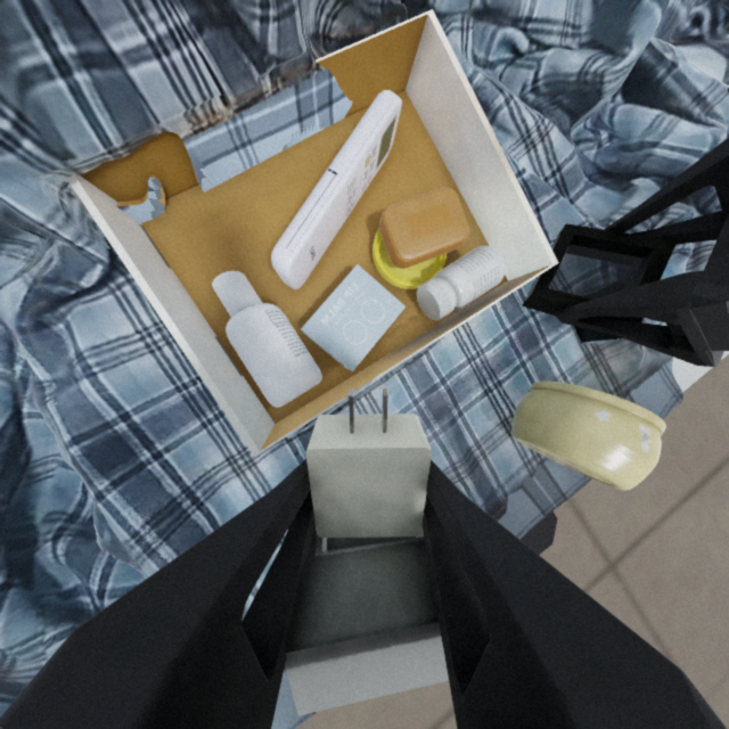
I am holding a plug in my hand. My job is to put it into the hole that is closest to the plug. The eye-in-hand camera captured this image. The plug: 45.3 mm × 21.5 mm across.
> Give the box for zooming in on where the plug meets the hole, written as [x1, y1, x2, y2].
[200, 370, 500, 670]
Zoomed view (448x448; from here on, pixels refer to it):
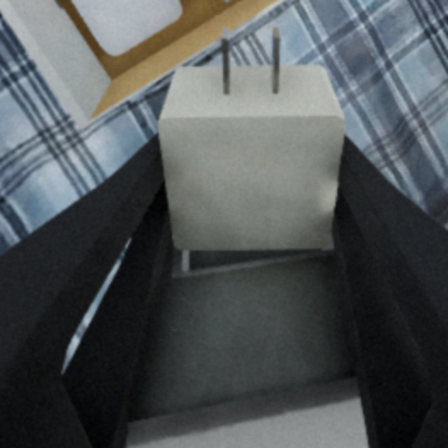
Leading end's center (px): (251, 214)
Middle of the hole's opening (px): (257, 219)
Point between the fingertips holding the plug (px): (252, 135)
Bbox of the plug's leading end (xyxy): [175, 183, 328, 252]
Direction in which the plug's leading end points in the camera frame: [0.01, 0.93, 0.36]
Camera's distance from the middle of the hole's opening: 12.9 cm
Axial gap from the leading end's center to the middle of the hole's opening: 3 mm
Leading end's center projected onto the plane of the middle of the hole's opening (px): (251, 221)

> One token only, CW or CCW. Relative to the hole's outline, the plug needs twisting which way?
CCW

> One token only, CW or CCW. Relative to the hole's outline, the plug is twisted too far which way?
CW

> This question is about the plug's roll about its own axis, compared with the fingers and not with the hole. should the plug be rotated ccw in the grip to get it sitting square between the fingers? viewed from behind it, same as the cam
no

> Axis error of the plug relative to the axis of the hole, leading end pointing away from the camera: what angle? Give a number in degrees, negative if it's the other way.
2
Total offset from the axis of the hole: 2 mm
